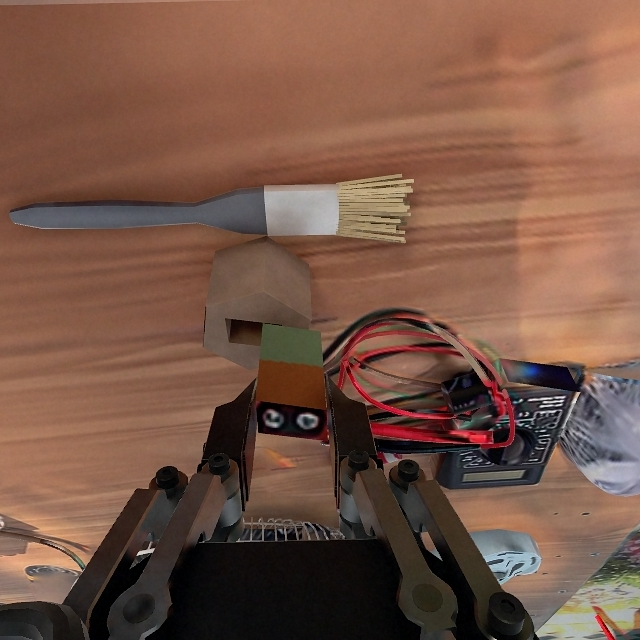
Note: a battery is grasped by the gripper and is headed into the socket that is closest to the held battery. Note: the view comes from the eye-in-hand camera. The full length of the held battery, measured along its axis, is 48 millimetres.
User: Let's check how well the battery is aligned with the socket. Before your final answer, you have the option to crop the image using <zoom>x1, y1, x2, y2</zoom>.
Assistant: <zoom>190, 250, 430, 490</zoom>
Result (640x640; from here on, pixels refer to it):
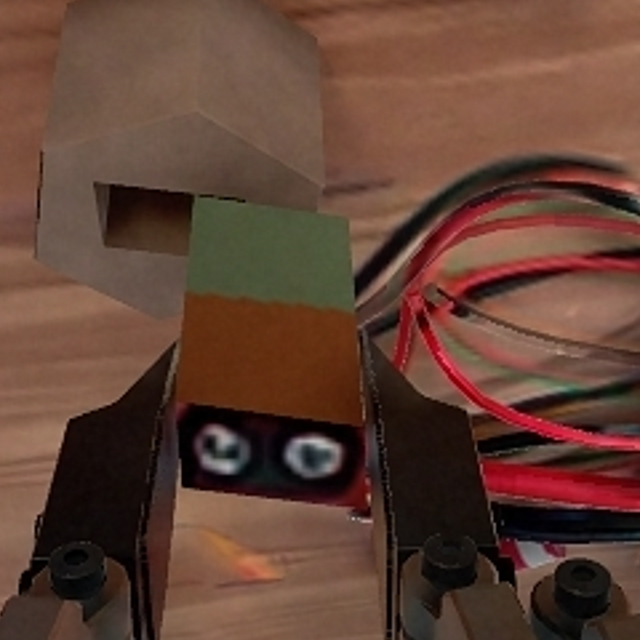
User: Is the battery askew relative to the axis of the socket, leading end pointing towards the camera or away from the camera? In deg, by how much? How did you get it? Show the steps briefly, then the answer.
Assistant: Leading end at (275, 246)
30 mm back along its center line: (274, 369)
If it were straight, that would be at (277, 394)
The difference has a component of 22.3 px towards the camera
At about 4.02 px/mm, that's 22.3 / 4.02 = 5.5 mm
Its tail end leans asin(5.5 / 30) = 11° that way, so its leading end points away from the camera
Answer: away, 11 deg
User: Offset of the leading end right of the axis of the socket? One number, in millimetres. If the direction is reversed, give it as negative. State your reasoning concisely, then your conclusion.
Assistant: Leading end at (275, 246), socket at (175, 224)
Gap along the axis ≈ 12.8 mm
Pushed straight in, it lands at (275, 191)
Its miss has a component of 98.6 px right
Scale that way ≈ 5.74 px/mm
Offset = 98.6 / 5.74 = 17.2 mm
Answer: 17.2
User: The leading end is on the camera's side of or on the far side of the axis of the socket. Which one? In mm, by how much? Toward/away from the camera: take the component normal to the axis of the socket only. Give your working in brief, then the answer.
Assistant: Leading end at (275, 246), socket at (175, 224)
Gap along the axis ≈ 12.8 mm
Pushed straight in, it lands at (275, 191)
Its miss has a component of 36.0 px towards the camera
Scale that way ≈ 3.95 px/mm
Offset = 36.0 / 3.95 = 9.1 mm
Answer: camera's side, 9.1 mm
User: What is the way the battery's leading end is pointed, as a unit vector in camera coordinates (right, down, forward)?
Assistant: [-0.04, -0.57, 0.82]
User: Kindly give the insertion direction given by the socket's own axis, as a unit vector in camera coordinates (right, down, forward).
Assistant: [-0.05, -0.71, 0.70]
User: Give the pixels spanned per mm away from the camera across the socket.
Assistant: 3.9
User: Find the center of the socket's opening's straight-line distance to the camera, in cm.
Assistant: 23.3 cm
